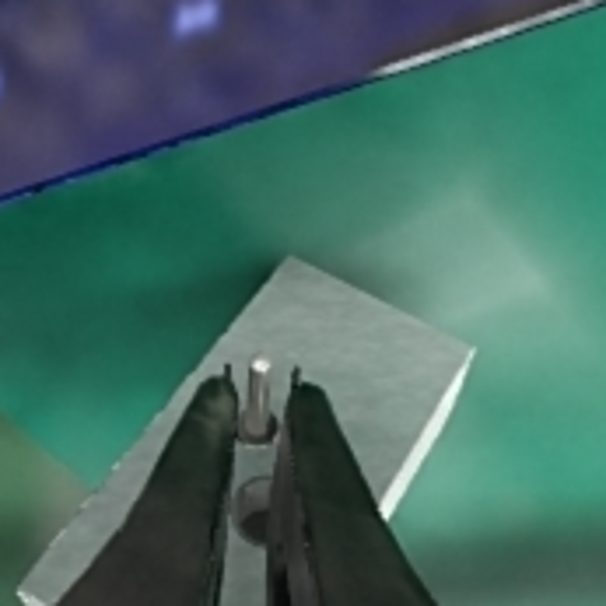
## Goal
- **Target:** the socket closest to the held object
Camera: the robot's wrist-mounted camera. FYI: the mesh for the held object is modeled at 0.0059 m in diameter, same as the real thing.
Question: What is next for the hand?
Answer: Move the held object 2.3 mm to the right and 1.9 mm toward the viewer. Then slide it straight in.
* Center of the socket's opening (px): (268, 510)
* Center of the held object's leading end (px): (256, 433)
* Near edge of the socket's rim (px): (267, 543)
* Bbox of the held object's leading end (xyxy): [233, 413, 278, 453]
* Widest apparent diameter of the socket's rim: 67 px
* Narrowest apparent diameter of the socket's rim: 63 px
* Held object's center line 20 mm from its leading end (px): (260, 355)
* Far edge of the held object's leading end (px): (257, 413)
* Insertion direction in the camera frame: [0.02, 0.61, 0.79]
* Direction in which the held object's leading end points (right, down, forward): [0.01, 0.60, 0.80]
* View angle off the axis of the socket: 22°
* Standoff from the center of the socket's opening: 22.0 mm
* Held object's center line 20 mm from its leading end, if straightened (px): (257, 354)
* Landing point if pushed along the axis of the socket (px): (254, 498)
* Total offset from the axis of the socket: 3.0 mm
